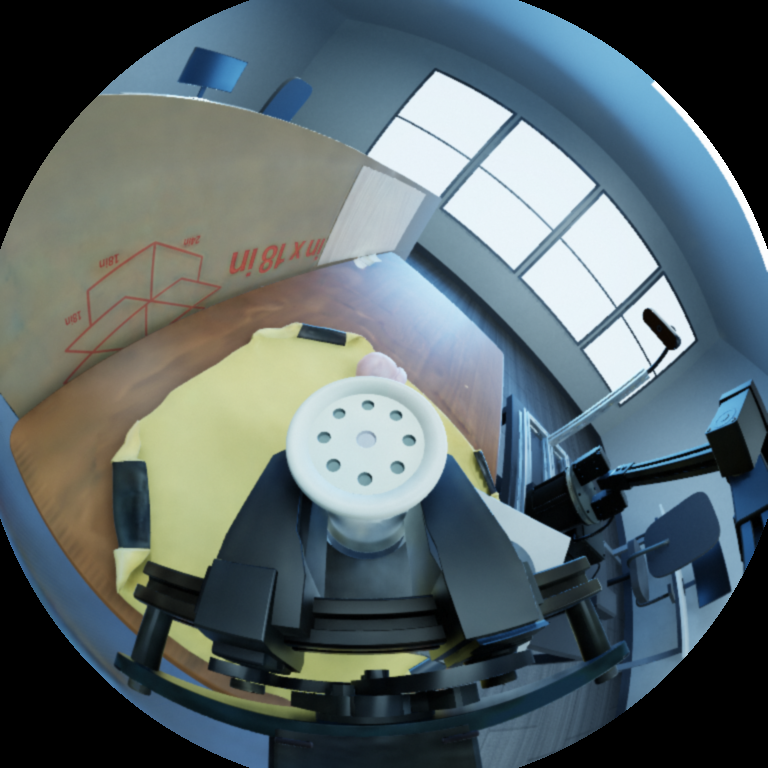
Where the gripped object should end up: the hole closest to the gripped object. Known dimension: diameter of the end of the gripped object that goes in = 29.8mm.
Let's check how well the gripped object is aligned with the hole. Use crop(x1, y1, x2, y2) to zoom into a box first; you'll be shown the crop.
crop(250, 420, 480, 650)
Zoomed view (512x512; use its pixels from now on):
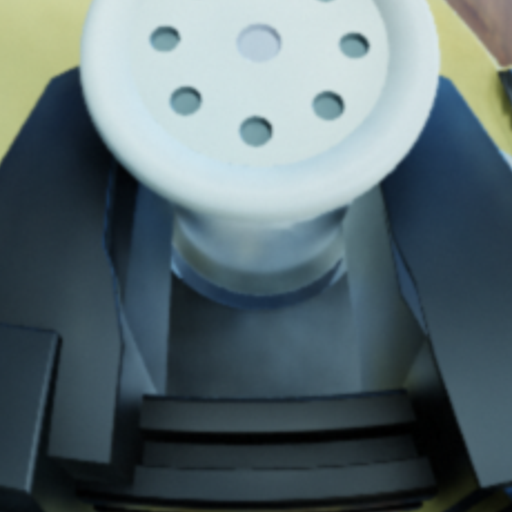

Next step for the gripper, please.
Swing the gripped object's back end 2 degrees down in the image, pivoting on its leading end. Then guide it straight in.

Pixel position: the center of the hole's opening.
(259, 202)

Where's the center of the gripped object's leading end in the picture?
(261, 199)

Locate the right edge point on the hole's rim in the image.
(368, 203)

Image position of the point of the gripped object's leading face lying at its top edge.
(263, 111)

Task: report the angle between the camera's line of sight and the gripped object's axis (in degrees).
16 degrees

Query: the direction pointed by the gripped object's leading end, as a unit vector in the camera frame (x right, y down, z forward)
[-0.05, 0.66, 0.75]

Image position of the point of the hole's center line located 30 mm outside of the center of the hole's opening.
(263, 141)

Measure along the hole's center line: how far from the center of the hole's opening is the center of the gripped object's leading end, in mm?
Can't tell exactly from nearly end-on: about 0 to 3 mm. A side view would settle it.

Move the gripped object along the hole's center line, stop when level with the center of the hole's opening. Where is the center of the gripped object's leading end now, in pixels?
(260, 201)
